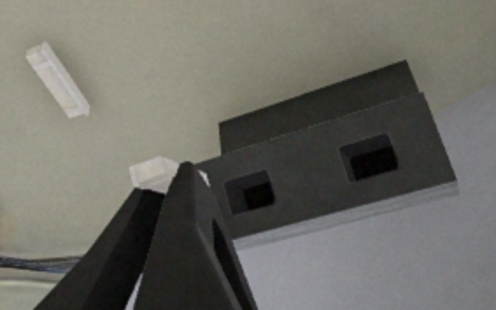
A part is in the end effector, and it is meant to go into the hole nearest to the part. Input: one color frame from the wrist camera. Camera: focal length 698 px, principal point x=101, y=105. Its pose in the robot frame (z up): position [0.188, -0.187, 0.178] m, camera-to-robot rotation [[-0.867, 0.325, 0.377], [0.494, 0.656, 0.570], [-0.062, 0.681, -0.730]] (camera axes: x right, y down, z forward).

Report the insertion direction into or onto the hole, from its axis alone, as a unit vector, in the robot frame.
[0.00, 0.86, -0.51]
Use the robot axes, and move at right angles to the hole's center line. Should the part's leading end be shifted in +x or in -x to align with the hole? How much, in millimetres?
9.2 mm -x
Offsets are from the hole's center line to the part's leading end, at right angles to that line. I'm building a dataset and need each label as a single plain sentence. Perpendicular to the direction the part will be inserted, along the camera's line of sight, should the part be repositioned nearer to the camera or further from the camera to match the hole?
It should be repositioned nearer to the camera.
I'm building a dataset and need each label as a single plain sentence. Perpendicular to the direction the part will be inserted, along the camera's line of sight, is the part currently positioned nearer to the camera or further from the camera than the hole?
It is positioned further from the camera.
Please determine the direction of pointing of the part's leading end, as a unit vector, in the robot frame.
[0.00, 0.85, -0.52]
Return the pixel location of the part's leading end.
x=195, y=186
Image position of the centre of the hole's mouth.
x=249, y=192
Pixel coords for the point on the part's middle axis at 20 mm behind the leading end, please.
x=165, y=177
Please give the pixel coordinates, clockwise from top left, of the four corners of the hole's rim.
x=223, y=182, x=266, y=168, x=276, y=203, x=232, y=215
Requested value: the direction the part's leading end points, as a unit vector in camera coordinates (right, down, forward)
[0.46, 0.21, 0.87]
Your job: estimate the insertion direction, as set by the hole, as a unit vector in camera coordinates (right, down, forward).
[0.46, 0.22, 0.86]
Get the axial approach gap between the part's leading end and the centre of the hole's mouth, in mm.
16.4
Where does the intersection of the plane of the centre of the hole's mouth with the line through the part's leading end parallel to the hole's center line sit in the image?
x=215, y=193
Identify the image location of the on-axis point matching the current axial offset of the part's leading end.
x=231, y=185
